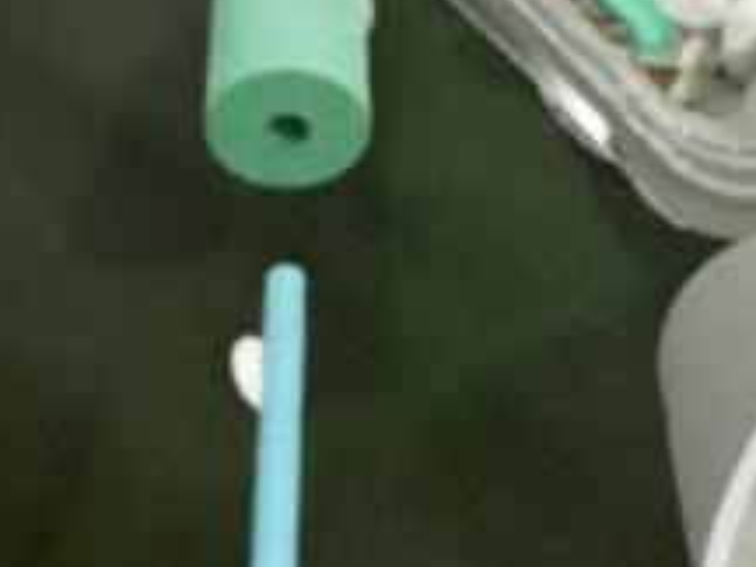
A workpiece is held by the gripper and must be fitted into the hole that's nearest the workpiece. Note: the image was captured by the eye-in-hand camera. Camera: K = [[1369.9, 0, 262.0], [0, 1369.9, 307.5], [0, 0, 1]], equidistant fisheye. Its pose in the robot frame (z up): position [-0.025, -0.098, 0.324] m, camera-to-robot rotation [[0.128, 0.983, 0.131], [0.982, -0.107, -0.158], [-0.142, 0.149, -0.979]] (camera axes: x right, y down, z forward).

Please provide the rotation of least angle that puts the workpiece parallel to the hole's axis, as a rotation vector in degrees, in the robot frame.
[-1, 0, 1]
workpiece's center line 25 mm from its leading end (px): (281, 390)
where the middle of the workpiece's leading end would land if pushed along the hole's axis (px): (287, 154)
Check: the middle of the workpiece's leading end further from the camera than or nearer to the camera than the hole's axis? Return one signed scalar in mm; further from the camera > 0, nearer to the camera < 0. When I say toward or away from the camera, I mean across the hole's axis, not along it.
6
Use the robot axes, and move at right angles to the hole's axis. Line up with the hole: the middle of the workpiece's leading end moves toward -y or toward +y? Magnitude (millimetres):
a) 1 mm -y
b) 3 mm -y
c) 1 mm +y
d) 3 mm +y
c
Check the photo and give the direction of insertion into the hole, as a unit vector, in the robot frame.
[-0.68, 0.00, -0.74]
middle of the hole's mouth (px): (287, 130)
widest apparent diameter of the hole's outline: 44 px
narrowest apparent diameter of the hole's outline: 32 px
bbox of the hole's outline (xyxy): [265, 114, 309, 146]
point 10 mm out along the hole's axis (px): (286, 168)
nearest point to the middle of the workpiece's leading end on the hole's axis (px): (286, 251)
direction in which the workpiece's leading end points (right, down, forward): [0.04, -0.78, 0.62]
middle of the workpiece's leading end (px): (285, 274)
